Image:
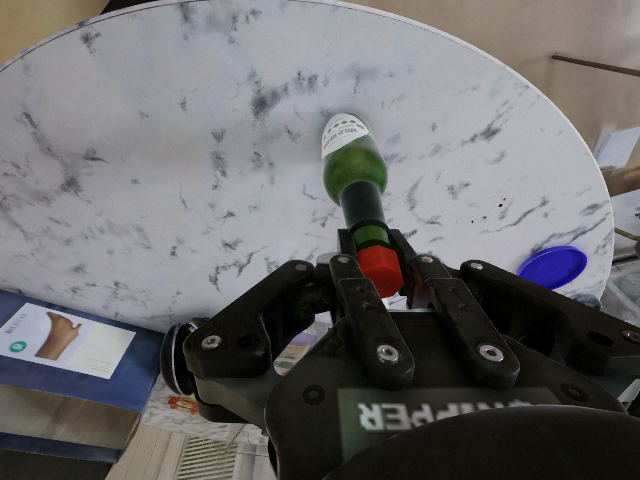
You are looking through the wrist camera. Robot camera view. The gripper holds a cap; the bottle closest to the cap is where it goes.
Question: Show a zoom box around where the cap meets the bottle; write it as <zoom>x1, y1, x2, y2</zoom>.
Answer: <zoom>320, 210, 420, 310</zoom>
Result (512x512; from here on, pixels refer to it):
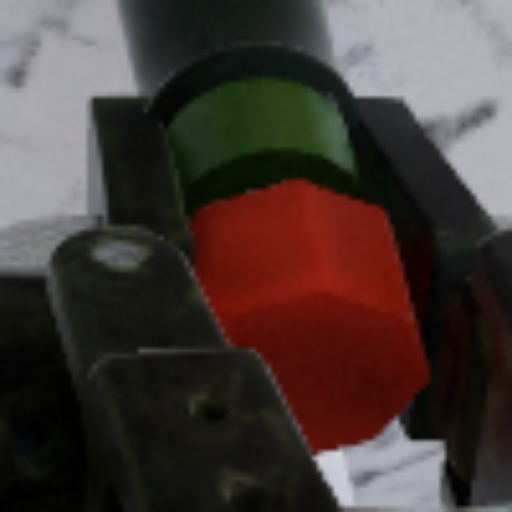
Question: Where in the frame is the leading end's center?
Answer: (278, 274)
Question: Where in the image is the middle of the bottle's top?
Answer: (268, 226)
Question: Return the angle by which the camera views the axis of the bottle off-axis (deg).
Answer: 43 deg
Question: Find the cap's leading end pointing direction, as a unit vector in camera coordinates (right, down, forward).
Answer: [-0.01, -0.62, 0.78]
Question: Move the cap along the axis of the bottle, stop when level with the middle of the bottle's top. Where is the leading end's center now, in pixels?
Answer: (271, 242)
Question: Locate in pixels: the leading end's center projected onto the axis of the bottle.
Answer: (276, 259)
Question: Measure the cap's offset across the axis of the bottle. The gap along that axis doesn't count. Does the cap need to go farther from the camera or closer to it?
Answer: Closer to the camera, by 2 mm.
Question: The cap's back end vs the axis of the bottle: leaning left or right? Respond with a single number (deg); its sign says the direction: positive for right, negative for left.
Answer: 0
